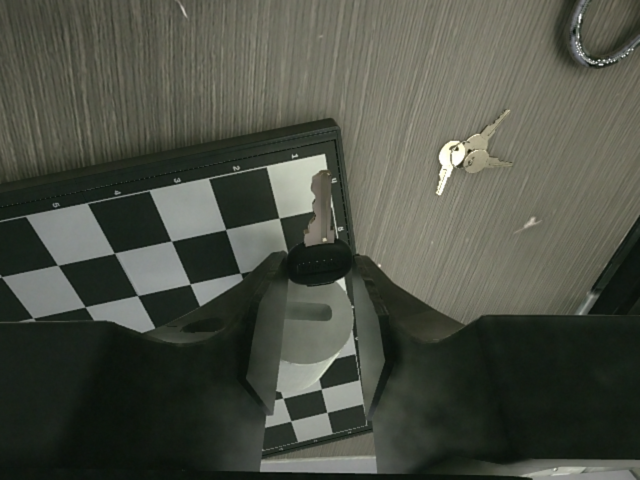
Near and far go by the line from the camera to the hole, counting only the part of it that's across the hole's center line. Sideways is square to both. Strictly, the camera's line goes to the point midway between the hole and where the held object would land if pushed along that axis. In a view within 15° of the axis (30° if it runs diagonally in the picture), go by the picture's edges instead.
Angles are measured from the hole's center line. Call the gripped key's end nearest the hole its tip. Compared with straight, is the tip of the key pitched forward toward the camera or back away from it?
The tip is pitched back away from the camera.

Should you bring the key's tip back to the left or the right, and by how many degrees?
The left, 12°

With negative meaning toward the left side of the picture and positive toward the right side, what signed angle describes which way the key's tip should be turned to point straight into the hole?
-12°

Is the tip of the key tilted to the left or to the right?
The tip is tilted to the right.

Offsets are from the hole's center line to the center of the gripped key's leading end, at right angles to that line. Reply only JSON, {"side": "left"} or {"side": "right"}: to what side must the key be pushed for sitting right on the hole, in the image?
{"side": "left"}

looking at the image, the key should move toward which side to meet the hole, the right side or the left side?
the left side

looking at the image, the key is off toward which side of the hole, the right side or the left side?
the right side

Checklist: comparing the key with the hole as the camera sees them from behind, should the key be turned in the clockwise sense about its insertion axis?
Yes

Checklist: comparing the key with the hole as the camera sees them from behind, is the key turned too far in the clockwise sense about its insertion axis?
No

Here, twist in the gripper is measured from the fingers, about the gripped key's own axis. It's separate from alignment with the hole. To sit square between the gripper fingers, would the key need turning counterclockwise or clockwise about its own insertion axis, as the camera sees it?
Clockwise

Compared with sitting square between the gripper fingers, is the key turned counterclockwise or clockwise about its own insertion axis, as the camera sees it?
Counterclockwise

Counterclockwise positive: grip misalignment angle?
+9°

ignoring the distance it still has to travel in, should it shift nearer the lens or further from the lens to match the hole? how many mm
nearer the lens, 0.9 mm
